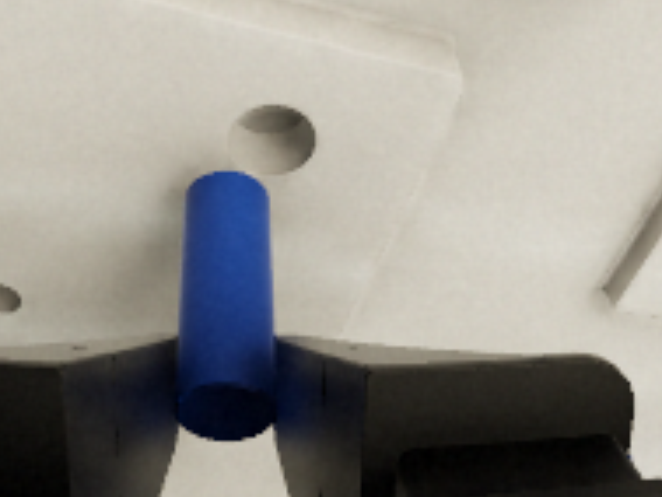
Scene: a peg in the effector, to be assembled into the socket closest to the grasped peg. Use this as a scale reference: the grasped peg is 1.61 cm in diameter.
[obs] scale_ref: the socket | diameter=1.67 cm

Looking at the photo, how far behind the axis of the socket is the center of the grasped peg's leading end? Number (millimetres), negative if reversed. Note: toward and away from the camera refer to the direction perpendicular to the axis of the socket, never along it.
7.2
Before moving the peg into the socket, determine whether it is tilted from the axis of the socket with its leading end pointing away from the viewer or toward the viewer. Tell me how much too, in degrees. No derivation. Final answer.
2.9° toward
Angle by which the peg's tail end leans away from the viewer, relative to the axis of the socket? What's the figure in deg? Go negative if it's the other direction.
2.9
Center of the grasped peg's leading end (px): (226, 200)
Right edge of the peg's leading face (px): (269, 199)
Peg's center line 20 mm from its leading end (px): (226, 279)
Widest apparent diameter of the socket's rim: 89 px
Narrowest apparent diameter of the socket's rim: 70 px
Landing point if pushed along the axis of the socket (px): (226, 172)
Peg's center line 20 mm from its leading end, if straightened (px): (226, 274)
